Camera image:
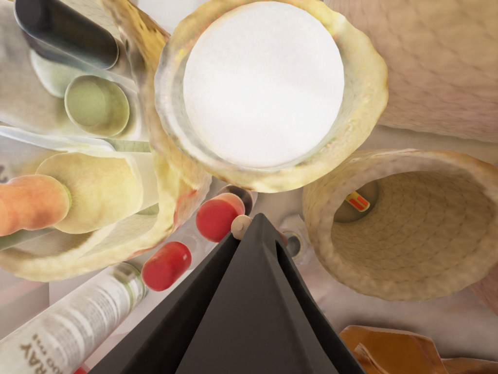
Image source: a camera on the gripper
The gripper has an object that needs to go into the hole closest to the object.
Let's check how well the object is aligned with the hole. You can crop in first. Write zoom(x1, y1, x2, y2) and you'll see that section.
zoom(230, 200, 330, 300)
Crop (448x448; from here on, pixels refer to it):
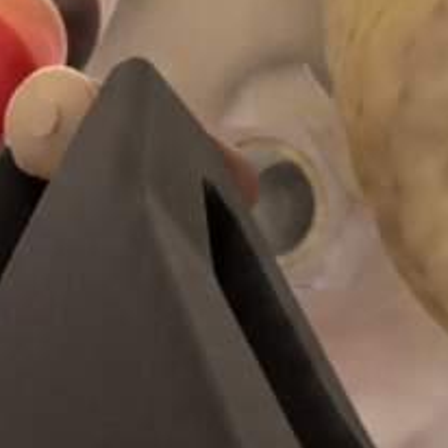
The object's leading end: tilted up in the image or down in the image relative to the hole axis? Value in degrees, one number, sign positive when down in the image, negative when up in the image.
1.8
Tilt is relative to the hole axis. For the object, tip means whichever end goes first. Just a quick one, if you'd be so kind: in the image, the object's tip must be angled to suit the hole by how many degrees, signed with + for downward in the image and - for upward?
-1.8°
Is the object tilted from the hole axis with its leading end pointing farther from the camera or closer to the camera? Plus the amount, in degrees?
Closer, 0.8 degrees
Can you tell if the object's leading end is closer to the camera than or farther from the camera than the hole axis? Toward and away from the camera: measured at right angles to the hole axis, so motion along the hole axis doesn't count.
Farther
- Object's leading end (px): [223, 184]
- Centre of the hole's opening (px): [263, 202]
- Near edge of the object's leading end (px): [260, 194]
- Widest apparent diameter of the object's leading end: 80 px
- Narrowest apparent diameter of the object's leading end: 72 px
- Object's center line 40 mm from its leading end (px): [66, 126]
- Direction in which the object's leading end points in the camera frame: [0.50, 0.37, 0.78]
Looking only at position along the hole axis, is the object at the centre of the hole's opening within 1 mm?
No
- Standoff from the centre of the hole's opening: 11.7 mm
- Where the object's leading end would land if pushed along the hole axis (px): [253, 192]
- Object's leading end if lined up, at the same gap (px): [233, 194]
